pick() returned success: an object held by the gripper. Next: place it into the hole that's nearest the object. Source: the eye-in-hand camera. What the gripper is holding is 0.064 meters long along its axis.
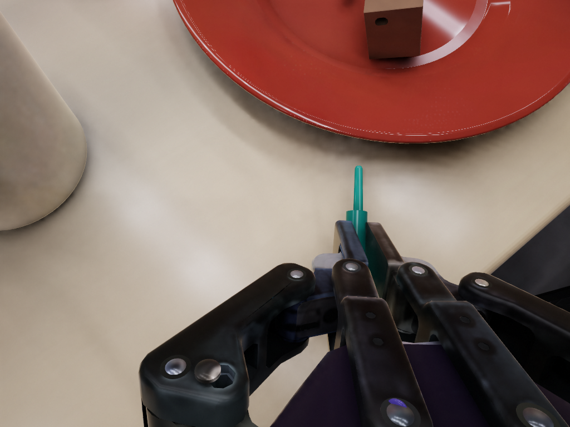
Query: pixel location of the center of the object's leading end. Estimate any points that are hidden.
x=358, y=166
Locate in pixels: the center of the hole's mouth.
x=381, y=21
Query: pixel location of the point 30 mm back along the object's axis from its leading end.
x=357, y=229
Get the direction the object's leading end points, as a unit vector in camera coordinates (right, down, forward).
[0.05, -0.98, 0.18]
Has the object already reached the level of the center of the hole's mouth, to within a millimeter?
no
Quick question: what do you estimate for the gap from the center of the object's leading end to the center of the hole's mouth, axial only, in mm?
83.9 mm
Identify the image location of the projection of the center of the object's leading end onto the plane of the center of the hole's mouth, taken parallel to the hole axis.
x=374, y=21
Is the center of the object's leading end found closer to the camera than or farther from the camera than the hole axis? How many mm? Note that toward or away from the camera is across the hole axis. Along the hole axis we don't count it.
farther, 0.3 mm
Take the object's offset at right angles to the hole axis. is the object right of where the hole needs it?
no
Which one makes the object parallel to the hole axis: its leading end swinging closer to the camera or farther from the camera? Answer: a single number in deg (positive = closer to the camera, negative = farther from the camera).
-7
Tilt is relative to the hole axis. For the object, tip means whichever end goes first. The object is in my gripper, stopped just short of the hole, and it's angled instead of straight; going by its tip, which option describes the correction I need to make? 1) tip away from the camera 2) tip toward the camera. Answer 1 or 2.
1
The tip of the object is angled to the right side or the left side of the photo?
It is angled to the left side.
